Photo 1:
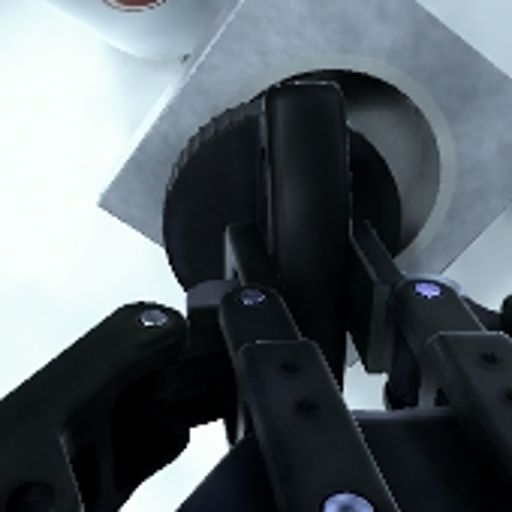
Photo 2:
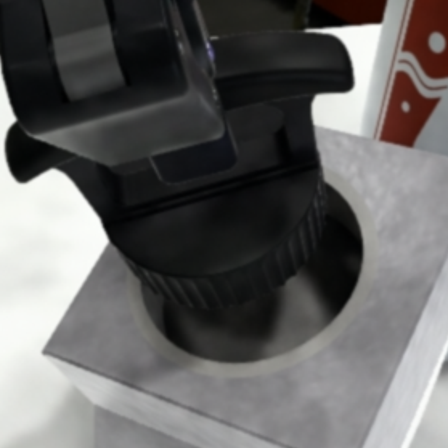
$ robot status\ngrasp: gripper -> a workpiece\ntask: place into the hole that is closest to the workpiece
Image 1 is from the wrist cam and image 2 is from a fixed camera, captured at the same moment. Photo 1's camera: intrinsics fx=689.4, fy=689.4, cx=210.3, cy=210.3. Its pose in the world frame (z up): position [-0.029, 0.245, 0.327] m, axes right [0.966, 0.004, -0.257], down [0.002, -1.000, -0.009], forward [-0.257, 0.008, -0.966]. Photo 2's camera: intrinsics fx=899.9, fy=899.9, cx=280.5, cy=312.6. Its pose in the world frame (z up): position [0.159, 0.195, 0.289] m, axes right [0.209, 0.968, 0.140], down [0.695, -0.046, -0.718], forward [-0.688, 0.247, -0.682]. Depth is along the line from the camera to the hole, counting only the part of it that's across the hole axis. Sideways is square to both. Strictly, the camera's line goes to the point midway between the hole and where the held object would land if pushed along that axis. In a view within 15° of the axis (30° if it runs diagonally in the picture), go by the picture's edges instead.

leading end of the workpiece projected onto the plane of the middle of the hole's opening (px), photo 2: (225, 221)
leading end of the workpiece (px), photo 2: (222, 214)
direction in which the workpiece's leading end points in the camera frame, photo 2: [0.16, 0.42, 0.89]
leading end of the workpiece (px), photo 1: (273, 203)
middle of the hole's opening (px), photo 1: (325, 182)
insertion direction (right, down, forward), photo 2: [0.21, 0.47, 0.86]
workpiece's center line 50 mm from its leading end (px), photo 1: (299, 272)
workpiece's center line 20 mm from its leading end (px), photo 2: (207, 180)
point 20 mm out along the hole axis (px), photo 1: (334, 207)
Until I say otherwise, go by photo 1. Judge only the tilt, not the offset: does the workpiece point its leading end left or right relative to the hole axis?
left
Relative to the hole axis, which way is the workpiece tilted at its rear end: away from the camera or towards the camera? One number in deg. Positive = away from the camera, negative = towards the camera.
-1
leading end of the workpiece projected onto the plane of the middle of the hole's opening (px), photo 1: (272, 198)
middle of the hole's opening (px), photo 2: (249, 259)
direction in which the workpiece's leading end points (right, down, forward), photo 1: [-0.05, -0.35, 0.94]
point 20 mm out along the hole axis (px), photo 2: (232, 223)
